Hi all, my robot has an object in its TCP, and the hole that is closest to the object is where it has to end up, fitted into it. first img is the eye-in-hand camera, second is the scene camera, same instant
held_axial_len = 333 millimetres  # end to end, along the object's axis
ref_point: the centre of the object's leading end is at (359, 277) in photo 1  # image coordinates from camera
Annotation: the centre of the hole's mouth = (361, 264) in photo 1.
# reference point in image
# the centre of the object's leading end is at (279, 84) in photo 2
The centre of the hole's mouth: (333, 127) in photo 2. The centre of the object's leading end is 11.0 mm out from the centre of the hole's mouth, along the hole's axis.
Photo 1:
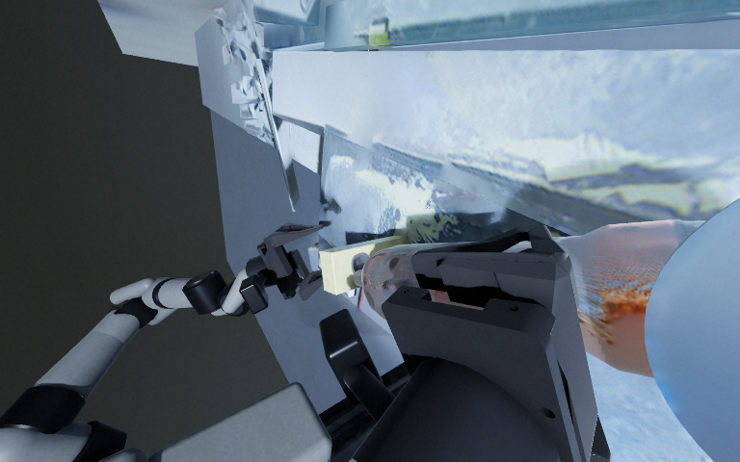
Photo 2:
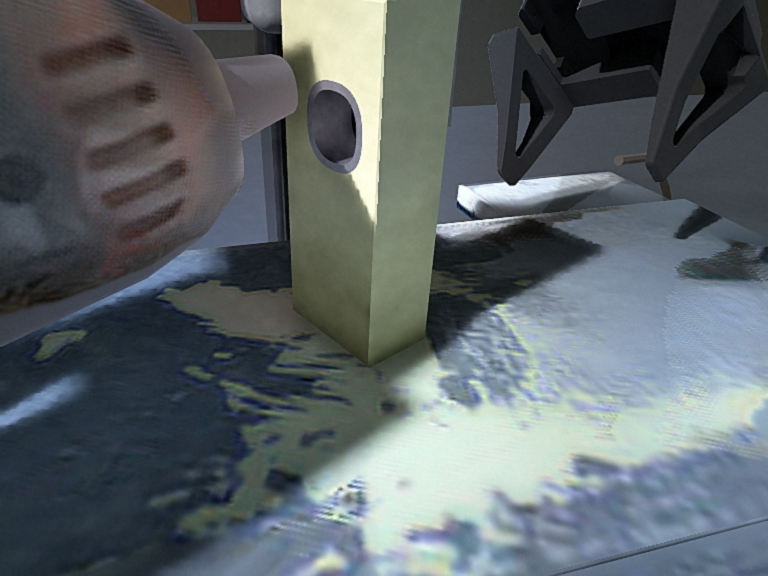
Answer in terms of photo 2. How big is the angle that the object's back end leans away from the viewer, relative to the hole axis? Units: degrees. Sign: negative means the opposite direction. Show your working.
If it were straight, the object would be seen about 58° from end-on
It's seen about 55° from end-on
Its back end leans 58 - 55 = 3° toward the viewer, so its leading end points away from the viewer
Answer: -3
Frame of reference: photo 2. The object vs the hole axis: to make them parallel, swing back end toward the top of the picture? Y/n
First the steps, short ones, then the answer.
Leading end at (279, 84)
50 mm back along its center line: (108, 136)
If it were straight, that would be at (94, 107)
The difference has a component of 31.9 px toward the bottom of the picture
At about 4.66 px/mm, that's 31.9 / 4.66 = 6.8 mm
Its back end leans asin(6.8 / 50) = 8° that way, so its leading end points toward the top of the picture
Answer: Yes
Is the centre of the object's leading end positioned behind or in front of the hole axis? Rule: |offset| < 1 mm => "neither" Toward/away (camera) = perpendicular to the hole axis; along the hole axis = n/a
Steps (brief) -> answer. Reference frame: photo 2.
Photo 2: leading end at (279, 84), hole at (333, 127)
Photo 1: leading end at (359, 277), hole at (361, 264)
Let g be the gap along the axis, d the offset away from photo 2's camera, and s the offset downward in photo 2
s ≈ -13.8 mm
In photo 2 it looks 12.6 mm out along the axis: 0.81 g + 0.59 d + 0.03 s = 12.6
In photo 1 it looks 14.1 mm across the axis (down is positive): 0.79 d - 0.61 s = 14.1
Solving: g = 10.8 mm, d = 7.2 mm
Answer: Behind
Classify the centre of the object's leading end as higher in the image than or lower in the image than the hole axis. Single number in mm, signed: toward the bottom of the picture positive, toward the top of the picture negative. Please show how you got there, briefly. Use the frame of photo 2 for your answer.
Leading end at (279, 84), hole at (333, 127)
Gap along the axis ≈ 11.0 mm
Pushed straight in, it lands at (310, 80)
Its miss has a component of 49.9 px toward the top of the picture
Scale that way ≈ 3.61 px/mm
Offset = 49.9 / 3.61 = 13.8 mm
Answer: -13.8
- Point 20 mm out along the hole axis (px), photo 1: (371, 266)
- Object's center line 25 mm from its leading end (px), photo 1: (375, 278)
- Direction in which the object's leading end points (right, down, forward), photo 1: [-0.68, 0.09, 0.73]
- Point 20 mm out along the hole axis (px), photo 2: (274, 138)
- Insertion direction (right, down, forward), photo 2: [0.74, -0.32, 0.59]
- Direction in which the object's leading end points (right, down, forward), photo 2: [0.68, -0.45, 0.58]
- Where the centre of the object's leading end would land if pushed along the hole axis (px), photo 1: (353, 276)
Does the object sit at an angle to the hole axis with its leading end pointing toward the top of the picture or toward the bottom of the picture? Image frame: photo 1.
Down
